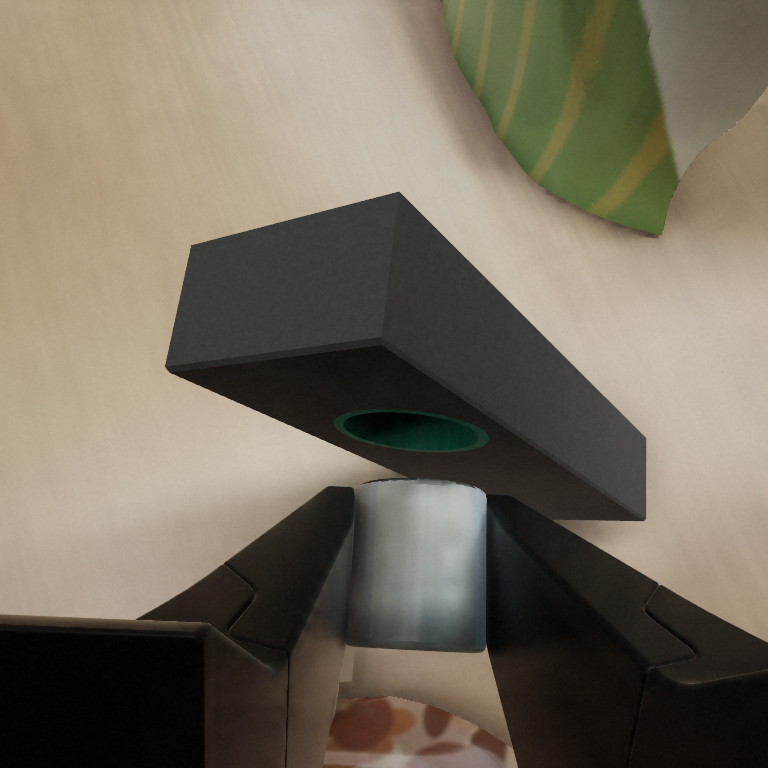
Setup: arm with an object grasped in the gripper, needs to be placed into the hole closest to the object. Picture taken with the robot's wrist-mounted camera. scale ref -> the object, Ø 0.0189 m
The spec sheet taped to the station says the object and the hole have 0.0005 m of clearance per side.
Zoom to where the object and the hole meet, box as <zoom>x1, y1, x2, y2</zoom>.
<zoom>170, 390, 540, 760</zoom>
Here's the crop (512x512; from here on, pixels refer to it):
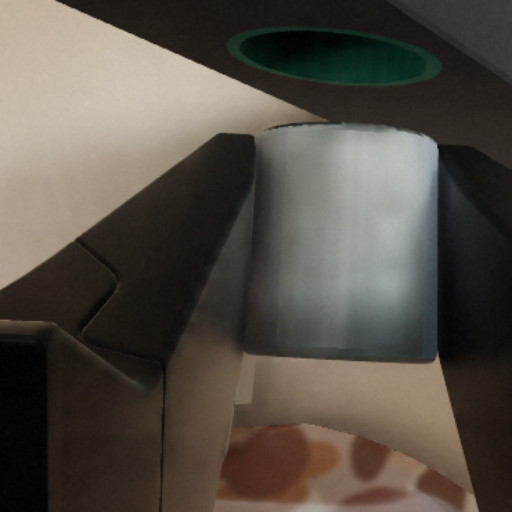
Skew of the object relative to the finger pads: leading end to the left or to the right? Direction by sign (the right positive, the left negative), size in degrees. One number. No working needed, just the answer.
0.6
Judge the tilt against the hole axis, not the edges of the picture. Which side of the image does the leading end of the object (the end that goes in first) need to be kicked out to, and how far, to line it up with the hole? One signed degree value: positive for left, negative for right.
-3.6°
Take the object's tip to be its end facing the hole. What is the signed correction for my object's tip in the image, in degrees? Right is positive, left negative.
3.6°
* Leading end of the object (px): [345, 138]
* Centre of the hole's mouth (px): [333, 59]
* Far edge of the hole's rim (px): [331, 81]
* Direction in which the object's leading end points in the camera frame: [0.05, -0.95, 0.32]
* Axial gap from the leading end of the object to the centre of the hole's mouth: 0.0083 m
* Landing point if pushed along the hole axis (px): [353, 61]
